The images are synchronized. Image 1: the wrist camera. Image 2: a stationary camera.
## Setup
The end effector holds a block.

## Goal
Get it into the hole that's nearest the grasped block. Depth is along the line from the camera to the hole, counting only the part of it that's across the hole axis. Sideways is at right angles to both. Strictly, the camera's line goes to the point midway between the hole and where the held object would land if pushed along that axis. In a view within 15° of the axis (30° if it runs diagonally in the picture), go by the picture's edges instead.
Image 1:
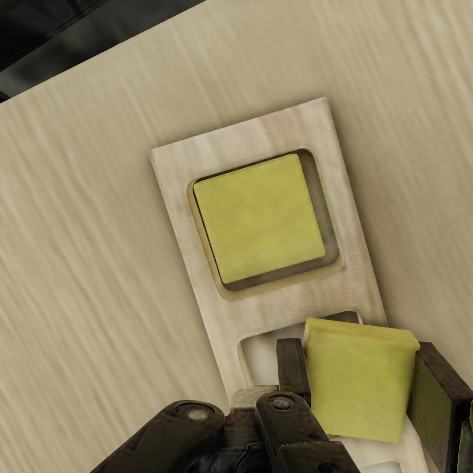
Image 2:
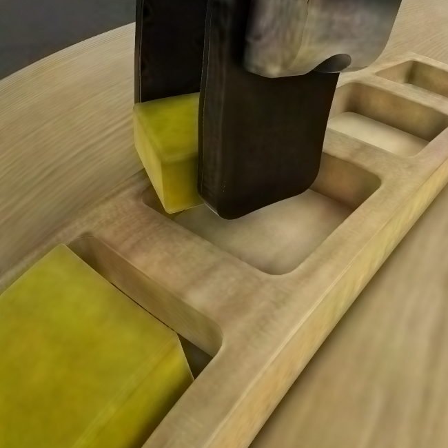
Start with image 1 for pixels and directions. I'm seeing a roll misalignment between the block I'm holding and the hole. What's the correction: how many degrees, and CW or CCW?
24° CCW
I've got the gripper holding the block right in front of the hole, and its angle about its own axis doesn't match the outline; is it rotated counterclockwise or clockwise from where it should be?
It's rotated 24° clockwise from where it should be.
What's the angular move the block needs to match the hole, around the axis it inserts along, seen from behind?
24 degrees counterclockwise
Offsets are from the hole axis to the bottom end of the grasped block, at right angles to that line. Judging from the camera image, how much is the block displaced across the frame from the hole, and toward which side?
11.7 mm toward the right
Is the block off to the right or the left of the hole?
It's off to the right.
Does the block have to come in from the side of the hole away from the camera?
No
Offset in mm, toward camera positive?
1.4 mm
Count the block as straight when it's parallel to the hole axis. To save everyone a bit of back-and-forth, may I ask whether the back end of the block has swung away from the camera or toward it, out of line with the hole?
Away
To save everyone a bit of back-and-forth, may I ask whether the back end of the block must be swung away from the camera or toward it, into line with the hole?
Toward
